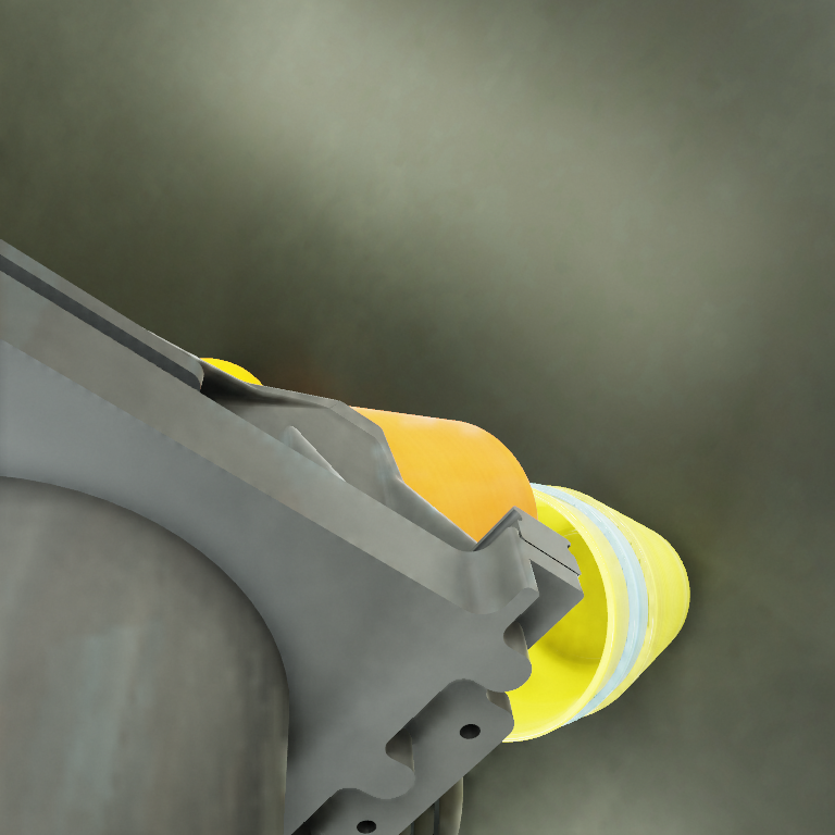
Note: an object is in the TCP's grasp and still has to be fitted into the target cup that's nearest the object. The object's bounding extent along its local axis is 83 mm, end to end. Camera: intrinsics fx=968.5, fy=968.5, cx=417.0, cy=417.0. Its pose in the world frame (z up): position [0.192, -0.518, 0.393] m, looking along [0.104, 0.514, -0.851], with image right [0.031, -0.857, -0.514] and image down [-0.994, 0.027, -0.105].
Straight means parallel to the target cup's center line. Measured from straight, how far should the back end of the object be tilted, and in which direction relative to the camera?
5°, toward the camera
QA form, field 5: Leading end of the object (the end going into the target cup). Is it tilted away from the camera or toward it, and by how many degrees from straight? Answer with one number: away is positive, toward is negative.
-5°
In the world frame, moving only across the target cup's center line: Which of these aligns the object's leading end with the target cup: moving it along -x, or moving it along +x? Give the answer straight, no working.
-x
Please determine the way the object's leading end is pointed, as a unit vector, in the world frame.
[0.17, -0.08, -0.98]
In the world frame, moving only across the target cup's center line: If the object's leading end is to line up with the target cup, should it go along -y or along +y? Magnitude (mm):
+y, 1.3 mm
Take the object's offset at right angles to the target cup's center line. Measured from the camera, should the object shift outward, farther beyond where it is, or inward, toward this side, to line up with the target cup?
Outward
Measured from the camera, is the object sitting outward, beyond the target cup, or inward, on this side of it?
Inward
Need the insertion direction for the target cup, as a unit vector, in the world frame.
[0.00, 0.00, -1.00]
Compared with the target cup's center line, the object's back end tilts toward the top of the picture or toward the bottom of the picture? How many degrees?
Down, 9°
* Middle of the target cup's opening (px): (492, 609)
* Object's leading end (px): (454, 516)
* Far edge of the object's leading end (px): (379, 522)
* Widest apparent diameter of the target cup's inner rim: 246 px
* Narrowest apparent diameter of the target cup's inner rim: 215 px
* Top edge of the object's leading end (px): (440, 421)
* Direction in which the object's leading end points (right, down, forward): [0.58, -0.07, 0.81]
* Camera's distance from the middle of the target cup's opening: 30.1 cm
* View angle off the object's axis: 35°
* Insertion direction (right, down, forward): [0.51, 0.11, 0.85]
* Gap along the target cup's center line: 27.5 mm
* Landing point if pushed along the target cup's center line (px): (498, 518)
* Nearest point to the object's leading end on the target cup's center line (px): (448, 615)
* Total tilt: 11°
